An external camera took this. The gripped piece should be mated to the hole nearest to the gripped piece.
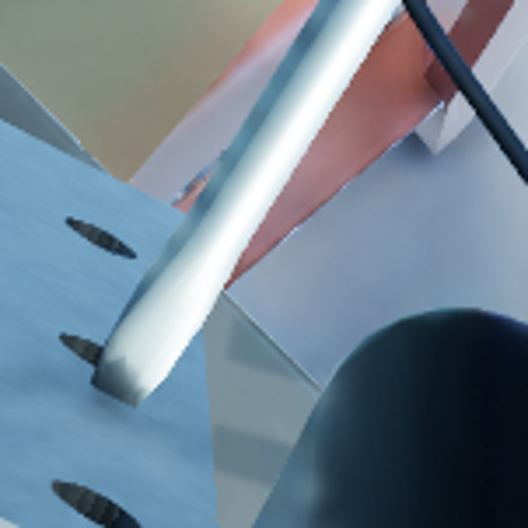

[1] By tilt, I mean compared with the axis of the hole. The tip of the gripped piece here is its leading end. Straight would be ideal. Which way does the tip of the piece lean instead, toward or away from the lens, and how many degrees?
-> Away from the lens, 9°
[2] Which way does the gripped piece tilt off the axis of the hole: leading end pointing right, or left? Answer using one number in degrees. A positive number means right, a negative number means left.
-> -3
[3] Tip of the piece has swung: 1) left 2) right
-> 1
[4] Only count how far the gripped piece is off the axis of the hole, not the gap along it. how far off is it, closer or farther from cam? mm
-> closer, 9 mm
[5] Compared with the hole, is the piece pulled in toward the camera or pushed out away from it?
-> Pulled in
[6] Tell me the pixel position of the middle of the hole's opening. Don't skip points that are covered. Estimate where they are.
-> (99, 356)
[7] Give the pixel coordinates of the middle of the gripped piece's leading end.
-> (112, 395)
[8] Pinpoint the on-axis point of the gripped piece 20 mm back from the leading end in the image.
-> (269, 144)
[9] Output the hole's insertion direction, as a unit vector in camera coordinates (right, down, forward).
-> [-0.46, 0.85, 0.25]
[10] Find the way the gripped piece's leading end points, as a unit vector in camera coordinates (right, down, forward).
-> [-0.47, 0.78, 0.41]
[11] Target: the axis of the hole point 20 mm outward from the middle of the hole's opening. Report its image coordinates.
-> (241, 95)
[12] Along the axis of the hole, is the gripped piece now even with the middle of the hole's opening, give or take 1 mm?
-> Yes
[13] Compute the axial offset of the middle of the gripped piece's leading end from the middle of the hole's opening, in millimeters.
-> 1 mm
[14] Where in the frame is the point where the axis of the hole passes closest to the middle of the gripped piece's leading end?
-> (104, 347)
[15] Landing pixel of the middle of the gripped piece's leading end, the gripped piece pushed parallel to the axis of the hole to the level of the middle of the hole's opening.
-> (107, 404)
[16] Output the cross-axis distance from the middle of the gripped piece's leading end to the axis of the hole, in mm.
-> 9 mm
